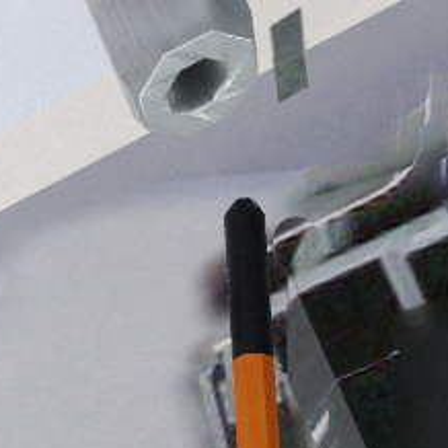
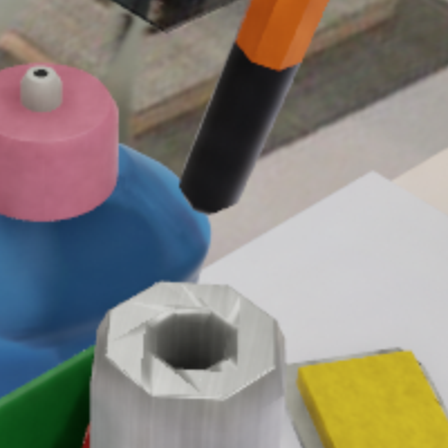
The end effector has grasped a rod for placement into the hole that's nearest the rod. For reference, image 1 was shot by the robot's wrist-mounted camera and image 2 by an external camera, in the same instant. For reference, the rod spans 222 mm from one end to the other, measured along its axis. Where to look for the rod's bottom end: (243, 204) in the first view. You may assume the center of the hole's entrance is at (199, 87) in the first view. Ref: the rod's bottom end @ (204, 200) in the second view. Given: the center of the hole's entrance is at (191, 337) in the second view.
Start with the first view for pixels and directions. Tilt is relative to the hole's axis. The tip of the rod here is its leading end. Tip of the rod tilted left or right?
Right

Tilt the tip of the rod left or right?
Left

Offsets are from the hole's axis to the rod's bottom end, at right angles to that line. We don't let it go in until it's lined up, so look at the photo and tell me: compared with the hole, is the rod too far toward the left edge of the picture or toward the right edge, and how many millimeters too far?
Toward the left edge, 0.9 mm

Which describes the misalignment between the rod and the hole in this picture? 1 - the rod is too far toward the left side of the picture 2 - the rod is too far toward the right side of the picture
1

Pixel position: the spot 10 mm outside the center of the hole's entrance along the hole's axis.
(221, 139)

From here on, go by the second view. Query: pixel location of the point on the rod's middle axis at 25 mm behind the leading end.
(263, 59)

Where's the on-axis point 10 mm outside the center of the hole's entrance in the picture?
(194, 275)

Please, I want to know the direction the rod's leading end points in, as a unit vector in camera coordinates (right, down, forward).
[-0.25, 0.56, 0.79]

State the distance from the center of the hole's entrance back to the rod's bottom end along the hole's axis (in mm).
22.0 mm

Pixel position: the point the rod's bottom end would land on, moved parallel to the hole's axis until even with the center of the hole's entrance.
(195, 341)

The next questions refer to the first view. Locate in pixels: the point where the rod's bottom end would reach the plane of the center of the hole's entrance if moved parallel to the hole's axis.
(194, 89)

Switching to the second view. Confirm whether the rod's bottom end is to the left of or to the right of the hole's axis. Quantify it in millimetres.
right, 0.6 mm
